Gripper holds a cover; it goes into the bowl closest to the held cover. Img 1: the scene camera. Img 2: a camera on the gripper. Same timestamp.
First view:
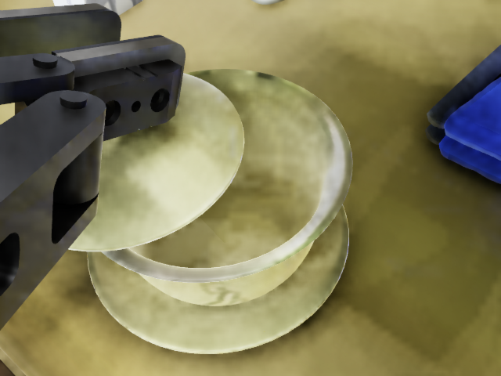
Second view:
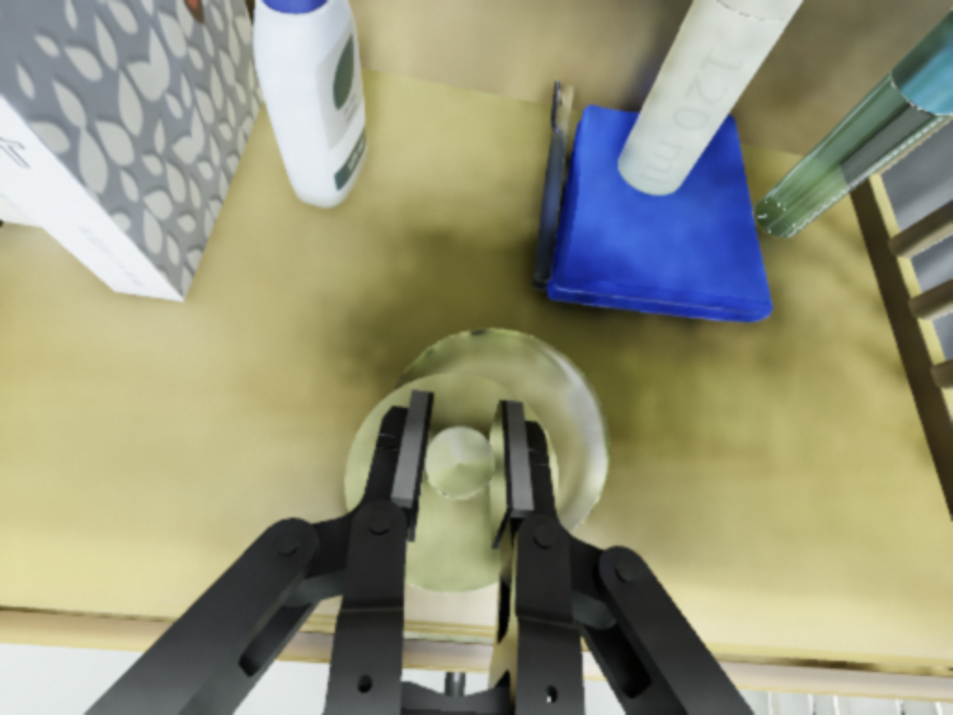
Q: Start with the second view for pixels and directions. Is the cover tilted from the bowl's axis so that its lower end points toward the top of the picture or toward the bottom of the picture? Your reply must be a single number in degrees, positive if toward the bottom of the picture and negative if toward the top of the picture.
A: -0.7
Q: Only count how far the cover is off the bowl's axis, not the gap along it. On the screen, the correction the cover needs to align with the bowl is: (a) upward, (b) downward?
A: (a) upward
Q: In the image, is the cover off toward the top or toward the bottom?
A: Bottom
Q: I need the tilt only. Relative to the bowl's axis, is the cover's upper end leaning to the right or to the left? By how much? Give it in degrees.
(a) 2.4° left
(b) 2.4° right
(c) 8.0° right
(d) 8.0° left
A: a
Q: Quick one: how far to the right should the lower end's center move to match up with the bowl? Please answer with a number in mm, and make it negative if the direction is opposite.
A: 18
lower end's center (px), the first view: (123, 150)
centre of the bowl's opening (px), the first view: (207, 159)
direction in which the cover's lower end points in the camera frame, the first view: [0.10, 0.65, 0.75]
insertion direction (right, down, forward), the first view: [0.06, 0.64, 0.77]
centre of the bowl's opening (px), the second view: (498, 432)
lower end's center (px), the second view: (454, 474)
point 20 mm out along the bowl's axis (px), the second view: (508, 419)
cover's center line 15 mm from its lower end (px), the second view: (457, 468)
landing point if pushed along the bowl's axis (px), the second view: (451, 477)
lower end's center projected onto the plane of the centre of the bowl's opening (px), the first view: (129, 170)
